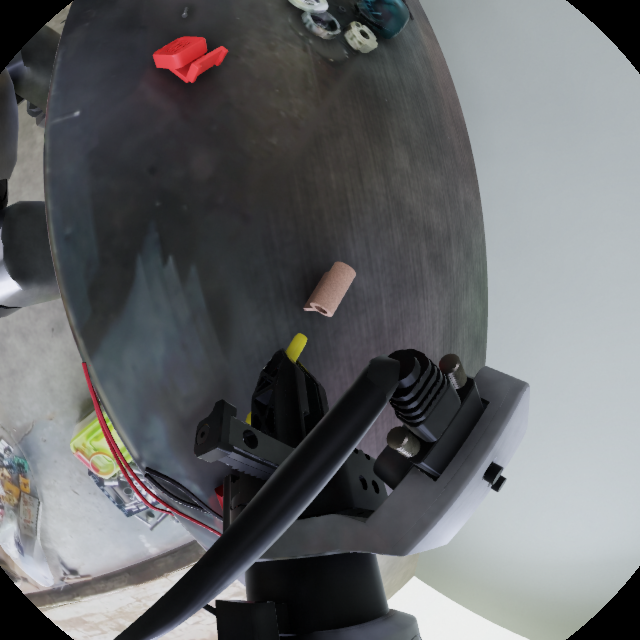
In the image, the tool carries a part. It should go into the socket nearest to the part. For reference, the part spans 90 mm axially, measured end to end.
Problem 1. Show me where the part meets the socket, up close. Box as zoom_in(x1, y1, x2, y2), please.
zoom_in(260, 270, 360, 370)
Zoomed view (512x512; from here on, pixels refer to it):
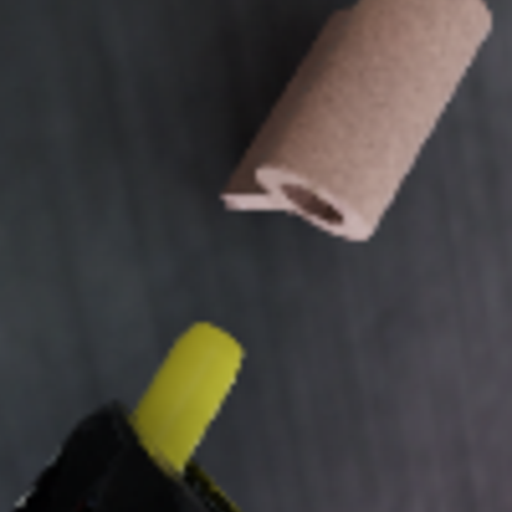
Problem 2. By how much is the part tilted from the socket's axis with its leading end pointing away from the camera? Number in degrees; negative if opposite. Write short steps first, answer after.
If it were straight, the part would be seen about 82° from end-on
It's seen about 72° from end-on
Its back end leans 82 - 72 = 10° toward the camera, so its leading end points away from the camera
=> 10
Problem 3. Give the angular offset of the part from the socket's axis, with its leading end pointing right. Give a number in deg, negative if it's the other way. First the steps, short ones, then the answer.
Leading end at x=218, y=339
10 mm back along its center line: x=177, y=408
If it were straight, that would be at x=176, y=410
The difference has a component of 0.1 px left
At about 8.41 px/mm, that's 0.1 / 8.41 = 0.0 mm
Its back end leans asin(0.0 / 10) = 0° that way
=> 0
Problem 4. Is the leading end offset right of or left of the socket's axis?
left
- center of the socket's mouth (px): x=311, y=203
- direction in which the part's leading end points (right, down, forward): [0.47, -0.80, 0.38]
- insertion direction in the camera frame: [0.50, -0.84, 0.22]
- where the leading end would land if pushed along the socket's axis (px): x=305, y=193
